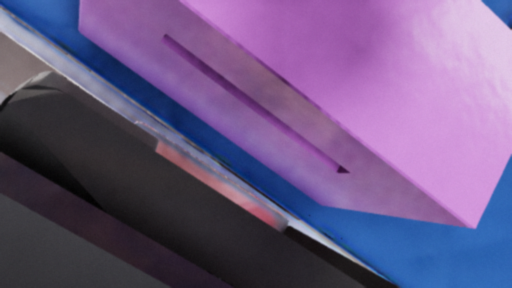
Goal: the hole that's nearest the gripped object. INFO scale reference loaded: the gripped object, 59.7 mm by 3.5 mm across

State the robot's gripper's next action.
Roll the gripped object 2 deg counterclockwise, as seen from its tail end. Move the gripped object 0.0221 m towards the camera. Then slide it straight in.

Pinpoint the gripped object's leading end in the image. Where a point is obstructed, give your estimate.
[217, 171]

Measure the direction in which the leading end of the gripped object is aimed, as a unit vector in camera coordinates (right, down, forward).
[0.50, -0.84, 0.22]

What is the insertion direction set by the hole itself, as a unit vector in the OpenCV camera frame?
[0.52, -0.82, 0.23]

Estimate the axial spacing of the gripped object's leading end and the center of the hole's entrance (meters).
0.0178 m

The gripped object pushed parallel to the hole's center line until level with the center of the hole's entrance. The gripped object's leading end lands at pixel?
[247, 125]

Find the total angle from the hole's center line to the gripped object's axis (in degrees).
1 deg
